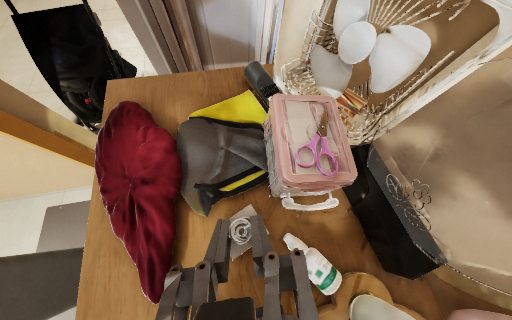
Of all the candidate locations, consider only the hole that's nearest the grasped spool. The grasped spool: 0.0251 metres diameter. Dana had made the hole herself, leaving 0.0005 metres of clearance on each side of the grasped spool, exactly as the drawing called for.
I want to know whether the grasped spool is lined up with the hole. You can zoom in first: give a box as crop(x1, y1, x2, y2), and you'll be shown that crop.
crop(200, 180, 300, 280)
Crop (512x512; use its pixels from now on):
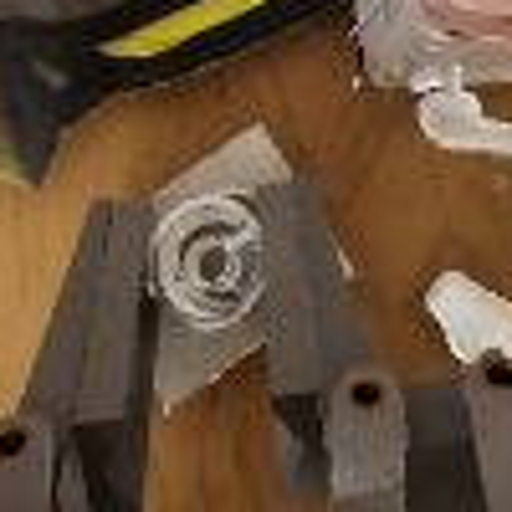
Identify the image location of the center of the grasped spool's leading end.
(215, 266)
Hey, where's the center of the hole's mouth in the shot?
(227, 246)
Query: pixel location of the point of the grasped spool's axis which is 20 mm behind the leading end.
(210, 262)
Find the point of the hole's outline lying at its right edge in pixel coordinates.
(283, 246)
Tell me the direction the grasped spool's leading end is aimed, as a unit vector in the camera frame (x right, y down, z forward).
[-0.02, 0.42, 0.91]
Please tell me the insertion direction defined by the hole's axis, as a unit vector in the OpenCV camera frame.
[-0.04, 0.37, 0.93]
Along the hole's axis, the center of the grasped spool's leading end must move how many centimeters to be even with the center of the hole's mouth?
Unclear from nearly end-on: roughly 0.00 to 2.30 cm. A look from the side would help.
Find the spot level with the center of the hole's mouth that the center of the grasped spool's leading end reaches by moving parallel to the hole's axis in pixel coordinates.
(216, 265)
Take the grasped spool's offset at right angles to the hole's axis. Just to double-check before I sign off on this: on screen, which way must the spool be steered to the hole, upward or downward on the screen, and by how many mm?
Upward, 4.2 mm
